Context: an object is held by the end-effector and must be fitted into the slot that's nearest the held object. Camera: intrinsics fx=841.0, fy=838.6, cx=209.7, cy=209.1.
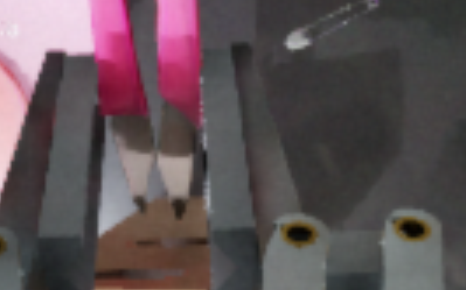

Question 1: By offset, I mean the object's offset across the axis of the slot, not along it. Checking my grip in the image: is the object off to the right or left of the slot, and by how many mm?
Left, 2 mm

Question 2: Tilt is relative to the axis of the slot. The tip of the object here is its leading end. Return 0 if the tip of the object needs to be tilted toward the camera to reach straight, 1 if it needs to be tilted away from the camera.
0

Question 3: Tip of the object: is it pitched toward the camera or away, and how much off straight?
Away, 26°

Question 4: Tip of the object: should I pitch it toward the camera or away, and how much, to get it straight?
Toward, 26°
